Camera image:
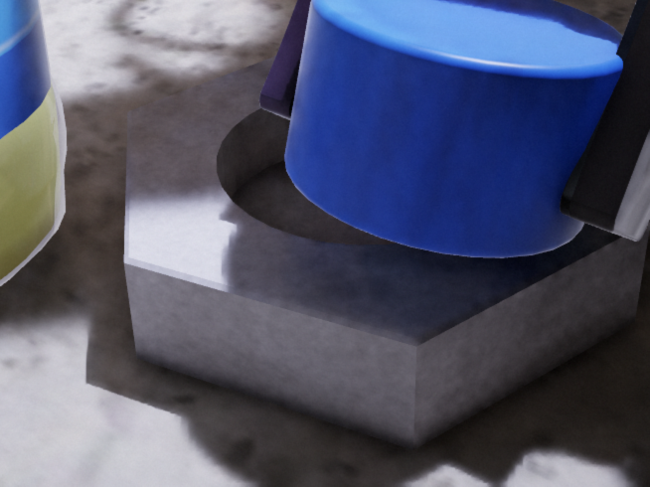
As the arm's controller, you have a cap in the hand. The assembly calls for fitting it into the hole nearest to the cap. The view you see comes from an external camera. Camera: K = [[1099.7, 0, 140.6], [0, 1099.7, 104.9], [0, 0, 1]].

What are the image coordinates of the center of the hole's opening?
(358, 157)
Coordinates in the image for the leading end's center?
(429, 187)
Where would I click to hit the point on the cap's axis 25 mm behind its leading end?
(465, 21)
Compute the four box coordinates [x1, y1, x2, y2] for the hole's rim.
[216, 87, 508, 244]
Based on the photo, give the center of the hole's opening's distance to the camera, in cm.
18.3 cm
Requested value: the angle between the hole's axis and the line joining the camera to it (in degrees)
57°
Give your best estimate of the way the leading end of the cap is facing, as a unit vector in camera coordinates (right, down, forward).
[-0.10, 0.92, 0.37]
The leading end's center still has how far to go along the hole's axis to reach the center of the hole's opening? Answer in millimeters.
7.5 mm
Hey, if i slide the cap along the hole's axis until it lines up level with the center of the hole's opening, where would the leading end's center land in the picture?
(427, 230)
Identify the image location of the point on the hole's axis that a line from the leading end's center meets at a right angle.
(358, 117)
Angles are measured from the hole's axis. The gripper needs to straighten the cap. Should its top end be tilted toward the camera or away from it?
toward
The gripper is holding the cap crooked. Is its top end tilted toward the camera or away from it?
away
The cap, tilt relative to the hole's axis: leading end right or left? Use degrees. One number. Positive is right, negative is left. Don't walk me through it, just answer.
-9
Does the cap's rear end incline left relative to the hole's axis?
No
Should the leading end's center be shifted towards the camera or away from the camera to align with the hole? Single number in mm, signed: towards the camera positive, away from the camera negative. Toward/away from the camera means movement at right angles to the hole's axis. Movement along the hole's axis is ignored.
-19.1
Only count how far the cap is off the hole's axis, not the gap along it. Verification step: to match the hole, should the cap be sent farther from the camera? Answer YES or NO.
YES
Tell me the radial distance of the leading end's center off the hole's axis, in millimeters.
21.8 mm
